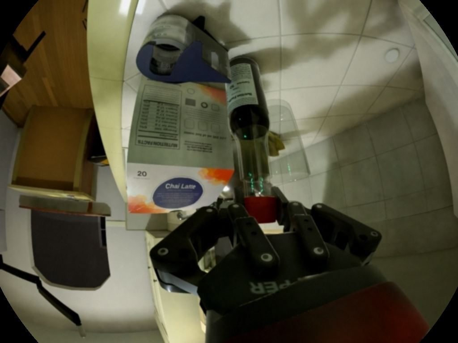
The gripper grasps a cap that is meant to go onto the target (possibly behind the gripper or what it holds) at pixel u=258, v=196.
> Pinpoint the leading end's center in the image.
[258, 197]
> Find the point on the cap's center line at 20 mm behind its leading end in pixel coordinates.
[258, 220]
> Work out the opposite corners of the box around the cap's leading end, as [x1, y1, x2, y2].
[240, 196, 275, 199]
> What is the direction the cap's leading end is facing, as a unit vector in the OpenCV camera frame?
[0.00, -0.97, 0.23]
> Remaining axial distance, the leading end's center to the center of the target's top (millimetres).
2.6 mm
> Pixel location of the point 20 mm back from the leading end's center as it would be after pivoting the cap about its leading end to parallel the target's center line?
[260, 219]
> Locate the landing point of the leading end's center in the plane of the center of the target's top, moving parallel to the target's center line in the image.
[257, 195]
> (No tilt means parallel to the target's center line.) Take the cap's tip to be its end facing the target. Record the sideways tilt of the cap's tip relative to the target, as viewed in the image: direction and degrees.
Right, 4°
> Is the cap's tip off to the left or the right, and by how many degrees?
The right, 4°
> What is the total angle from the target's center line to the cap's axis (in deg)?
4°
